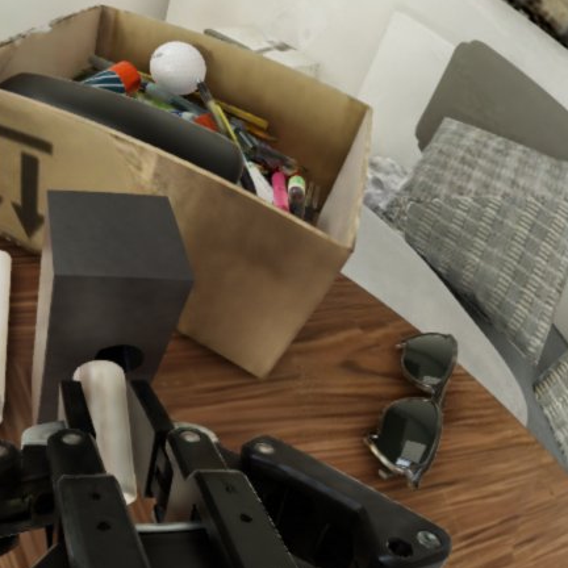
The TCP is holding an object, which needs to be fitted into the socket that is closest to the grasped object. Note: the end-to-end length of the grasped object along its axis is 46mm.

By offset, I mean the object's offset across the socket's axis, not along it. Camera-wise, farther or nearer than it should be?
Nearer

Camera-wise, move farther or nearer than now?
Farther

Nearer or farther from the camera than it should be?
nearer

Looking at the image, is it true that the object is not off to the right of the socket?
Yes
